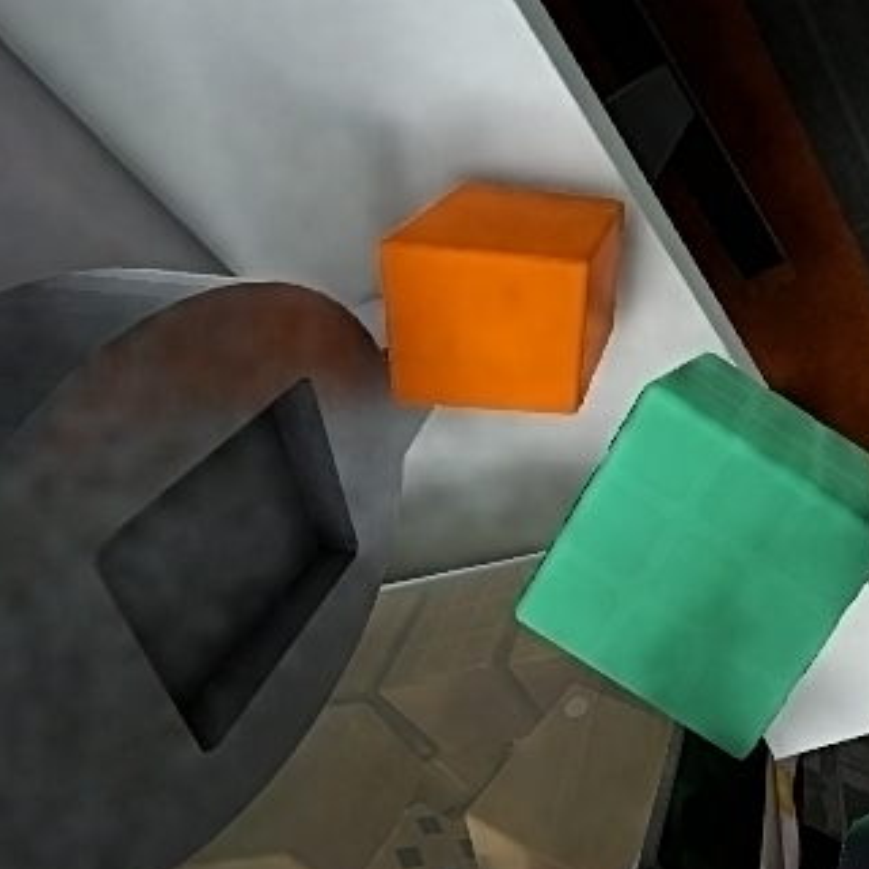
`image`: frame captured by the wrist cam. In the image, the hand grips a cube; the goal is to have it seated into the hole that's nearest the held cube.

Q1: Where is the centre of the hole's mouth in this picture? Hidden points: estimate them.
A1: [262, 552]

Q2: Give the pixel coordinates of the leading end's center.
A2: [621, 461]

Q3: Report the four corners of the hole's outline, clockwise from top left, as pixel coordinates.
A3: [85, 553], [309, 372], [360, 551], [207, 760]

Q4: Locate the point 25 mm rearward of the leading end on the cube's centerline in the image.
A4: [708, 516]

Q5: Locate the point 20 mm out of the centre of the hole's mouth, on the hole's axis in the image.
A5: [350, 557]

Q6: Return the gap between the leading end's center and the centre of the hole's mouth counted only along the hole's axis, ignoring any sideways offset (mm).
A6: 82.3 mm

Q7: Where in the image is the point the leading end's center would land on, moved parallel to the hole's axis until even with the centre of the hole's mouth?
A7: [264, 434]

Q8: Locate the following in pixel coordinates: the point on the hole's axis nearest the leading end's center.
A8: [612, 573]

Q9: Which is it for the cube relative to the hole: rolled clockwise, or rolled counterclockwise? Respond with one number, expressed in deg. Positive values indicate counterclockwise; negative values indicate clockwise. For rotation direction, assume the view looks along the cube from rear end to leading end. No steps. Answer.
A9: -20

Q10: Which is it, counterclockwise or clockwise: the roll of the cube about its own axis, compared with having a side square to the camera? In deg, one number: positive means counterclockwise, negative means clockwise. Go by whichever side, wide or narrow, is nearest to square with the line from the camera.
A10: 24

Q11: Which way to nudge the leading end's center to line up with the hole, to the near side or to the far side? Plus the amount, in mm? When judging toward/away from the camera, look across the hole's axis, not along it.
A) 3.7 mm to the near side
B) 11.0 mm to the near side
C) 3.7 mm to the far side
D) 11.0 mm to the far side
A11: D

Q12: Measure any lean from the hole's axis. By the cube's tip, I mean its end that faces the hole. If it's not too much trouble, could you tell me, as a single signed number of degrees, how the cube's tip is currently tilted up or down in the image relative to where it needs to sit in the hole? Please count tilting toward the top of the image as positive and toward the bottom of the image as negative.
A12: +27°
